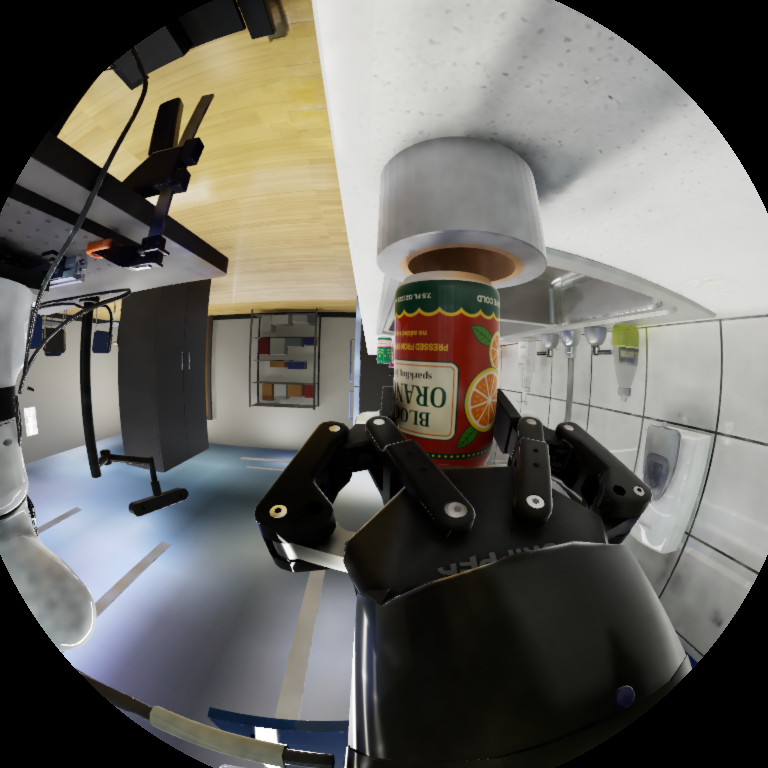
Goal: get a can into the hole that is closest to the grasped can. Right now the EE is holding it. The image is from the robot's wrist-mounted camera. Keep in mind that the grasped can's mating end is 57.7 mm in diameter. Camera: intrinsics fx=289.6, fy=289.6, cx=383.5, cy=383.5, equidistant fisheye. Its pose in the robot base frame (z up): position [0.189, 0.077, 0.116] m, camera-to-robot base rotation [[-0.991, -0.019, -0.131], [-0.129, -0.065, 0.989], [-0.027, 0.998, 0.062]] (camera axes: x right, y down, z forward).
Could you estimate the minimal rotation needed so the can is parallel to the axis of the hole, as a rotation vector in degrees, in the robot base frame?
[3, 1, 0]
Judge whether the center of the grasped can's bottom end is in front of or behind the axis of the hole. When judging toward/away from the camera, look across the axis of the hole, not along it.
In front
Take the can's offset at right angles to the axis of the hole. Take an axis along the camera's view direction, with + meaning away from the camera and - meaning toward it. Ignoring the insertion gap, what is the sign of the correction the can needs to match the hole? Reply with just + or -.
+
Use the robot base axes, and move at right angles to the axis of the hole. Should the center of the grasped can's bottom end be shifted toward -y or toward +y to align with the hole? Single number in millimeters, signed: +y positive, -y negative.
3.2
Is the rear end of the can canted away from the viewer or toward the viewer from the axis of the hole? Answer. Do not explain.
Away
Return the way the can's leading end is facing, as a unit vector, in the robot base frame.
[0.02, -0.06, -1.00]
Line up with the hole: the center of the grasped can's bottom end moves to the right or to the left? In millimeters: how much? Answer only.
Right, 8.5 mm
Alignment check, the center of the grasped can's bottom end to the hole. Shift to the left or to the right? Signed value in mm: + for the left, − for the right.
-8.5
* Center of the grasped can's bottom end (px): (447, 281)
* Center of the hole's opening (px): (461, 268)
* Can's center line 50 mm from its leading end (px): (446, 370)
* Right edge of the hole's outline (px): (514, 270)
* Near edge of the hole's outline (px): (462, 247)
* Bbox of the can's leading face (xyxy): [403, 269, 491, 290]
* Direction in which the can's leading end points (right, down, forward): [0.02, -0.99, -0.12]
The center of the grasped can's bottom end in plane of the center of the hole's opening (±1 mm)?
No
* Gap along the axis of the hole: 10.0 mm
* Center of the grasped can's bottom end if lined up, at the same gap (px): (462, 284)
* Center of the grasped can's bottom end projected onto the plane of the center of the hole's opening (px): (447, 264)
